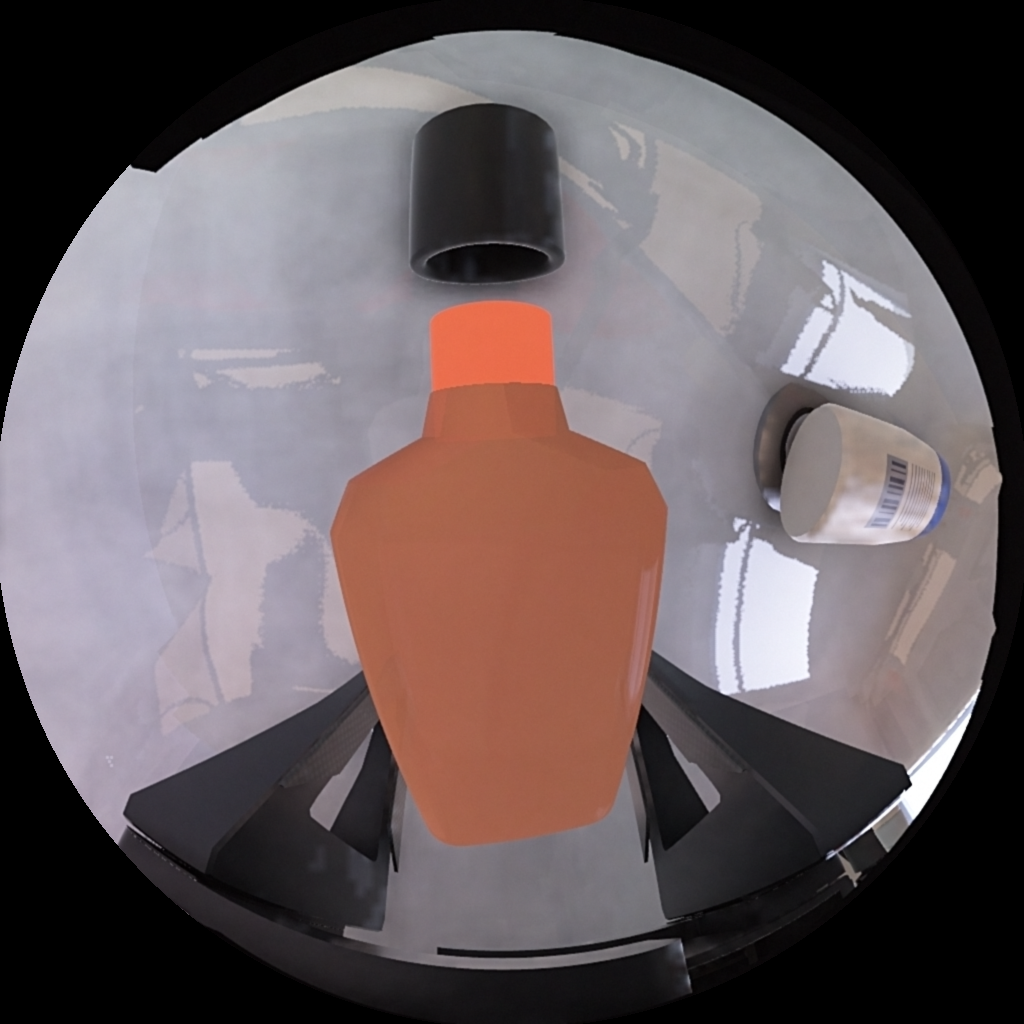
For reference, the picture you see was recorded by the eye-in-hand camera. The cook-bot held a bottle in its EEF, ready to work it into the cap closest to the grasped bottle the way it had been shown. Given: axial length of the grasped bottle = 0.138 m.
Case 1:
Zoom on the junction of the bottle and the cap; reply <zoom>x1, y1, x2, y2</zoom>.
<zoom>250, 200, 780, 730</zoom>
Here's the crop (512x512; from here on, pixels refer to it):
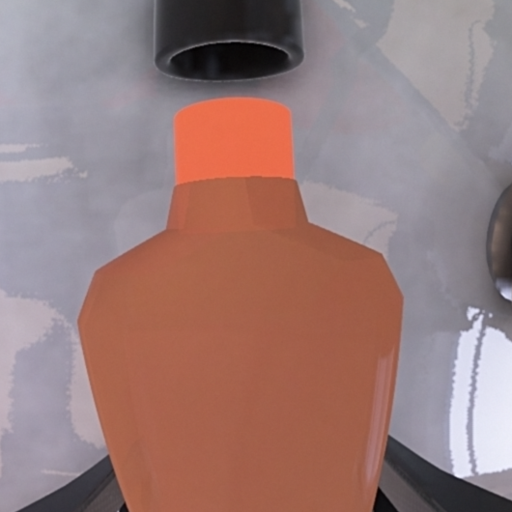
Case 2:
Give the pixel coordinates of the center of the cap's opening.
(229, 63)
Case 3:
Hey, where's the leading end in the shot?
(232, 116)
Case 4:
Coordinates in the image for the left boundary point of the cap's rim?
(169, 68)
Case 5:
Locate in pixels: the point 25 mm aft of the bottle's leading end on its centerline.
(238, 239)
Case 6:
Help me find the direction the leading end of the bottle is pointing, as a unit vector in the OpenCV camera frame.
[-0.04, -0.97, -0.24]
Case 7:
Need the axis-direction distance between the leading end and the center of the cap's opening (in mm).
12.2
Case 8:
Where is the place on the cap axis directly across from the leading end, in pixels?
(231, 118)
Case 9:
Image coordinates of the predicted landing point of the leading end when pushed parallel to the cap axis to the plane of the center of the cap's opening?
(230, 60)
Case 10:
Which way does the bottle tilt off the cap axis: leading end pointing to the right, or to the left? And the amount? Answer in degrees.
0.3° left
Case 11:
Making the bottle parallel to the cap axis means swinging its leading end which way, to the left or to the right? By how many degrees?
0.3° right
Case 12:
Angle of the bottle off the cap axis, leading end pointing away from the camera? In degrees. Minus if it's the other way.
7.3
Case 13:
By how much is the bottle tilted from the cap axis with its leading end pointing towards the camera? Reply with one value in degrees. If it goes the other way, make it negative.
-7.3
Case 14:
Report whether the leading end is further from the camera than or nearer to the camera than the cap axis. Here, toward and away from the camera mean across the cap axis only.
Nearer
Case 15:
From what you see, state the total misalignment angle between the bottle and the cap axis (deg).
7.3
